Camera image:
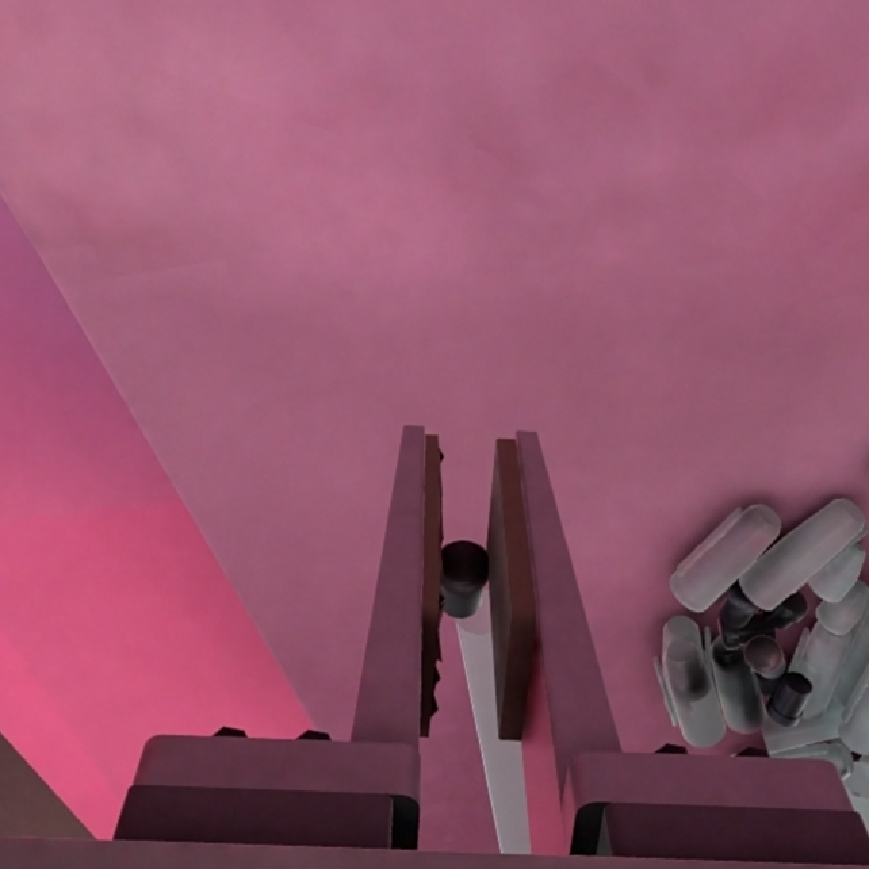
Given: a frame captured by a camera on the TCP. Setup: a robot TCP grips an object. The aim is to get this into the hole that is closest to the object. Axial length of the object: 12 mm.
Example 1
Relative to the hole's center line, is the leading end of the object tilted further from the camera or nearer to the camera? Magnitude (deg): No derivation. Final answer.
13.4 degrees further
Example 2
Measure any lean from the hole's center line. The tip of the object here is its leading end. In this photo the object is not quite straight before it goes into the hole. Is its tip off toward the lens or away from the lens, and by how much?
Away from the lens, 13.4°
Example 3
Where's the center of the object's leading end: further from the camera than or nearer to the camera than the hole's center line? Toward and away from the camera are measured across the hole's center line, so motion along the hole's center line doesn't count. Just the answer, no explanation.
further
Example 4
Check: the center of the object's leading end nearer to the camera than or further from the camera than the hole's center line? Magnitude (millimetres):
0.9 mm further
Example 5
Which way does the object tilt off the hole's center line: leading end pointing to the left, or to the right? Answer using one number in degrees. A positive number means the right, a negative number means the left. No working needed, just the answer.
-8.4
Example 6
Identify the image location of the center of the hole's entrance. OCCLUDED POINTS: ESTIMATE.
(483, 611)
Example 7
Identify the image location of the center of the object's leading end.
(459, 599)
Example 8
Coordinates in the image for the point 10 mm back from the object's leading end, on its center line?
(463, 566)
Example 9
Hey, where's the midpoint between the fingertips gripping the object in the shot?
(466, 491)
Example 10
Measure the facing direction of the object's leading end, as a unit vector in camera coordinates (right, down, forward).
[-0.04, 0.68, 0.74]
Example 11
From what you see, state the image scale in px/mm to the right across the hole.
6.1
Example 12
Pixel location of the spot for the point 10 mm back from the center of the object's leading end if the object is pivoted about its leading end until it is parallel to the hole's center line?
(451, 556)
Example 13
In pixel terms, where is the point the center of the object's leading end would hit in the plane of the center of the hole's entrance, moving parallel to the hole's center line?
(462, 611)
